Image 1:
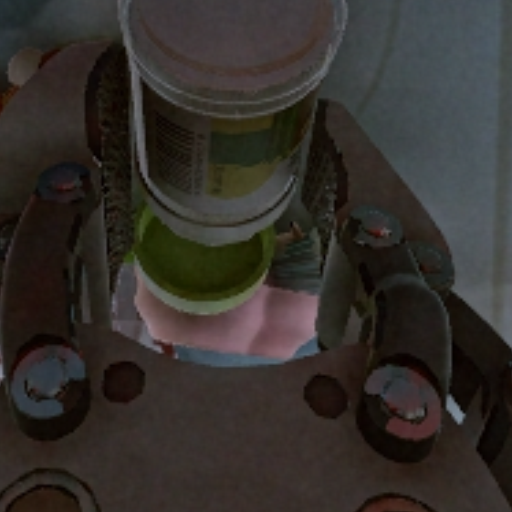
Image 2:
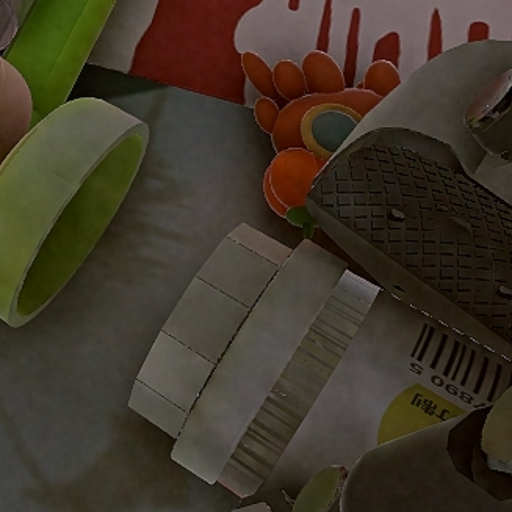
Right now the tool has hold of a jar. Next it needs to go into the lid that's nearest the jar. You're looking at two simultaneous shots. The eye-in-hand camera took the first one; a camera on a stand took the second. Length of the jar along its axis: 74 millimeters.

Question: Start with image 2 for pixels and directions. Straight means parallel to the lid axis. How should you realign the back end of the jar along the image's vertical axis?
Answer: Tilt it down

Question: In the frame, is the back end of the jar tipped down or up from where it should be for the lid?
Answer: up

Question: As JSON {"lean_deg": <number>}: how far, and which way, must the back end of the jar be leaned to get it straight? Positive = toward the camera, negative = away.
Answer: {"lean_deg": -5}

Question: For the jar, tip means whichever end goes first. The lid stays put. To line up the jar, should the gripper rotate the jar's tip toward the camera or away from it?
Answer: Rotate the tip 5° toward the camera.

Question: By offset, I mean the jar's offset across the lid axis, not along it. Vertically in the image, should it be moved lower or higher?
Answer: Higher

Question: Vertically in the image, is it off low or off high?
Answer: Low

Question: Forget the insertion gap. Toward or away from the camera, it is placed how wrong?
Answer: Too far away from the camera

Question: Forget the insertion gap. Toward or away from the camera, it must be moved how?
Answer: Toward the camera

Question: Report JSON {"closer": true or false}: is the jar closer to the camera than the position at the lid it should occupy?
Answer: {"closer": false}
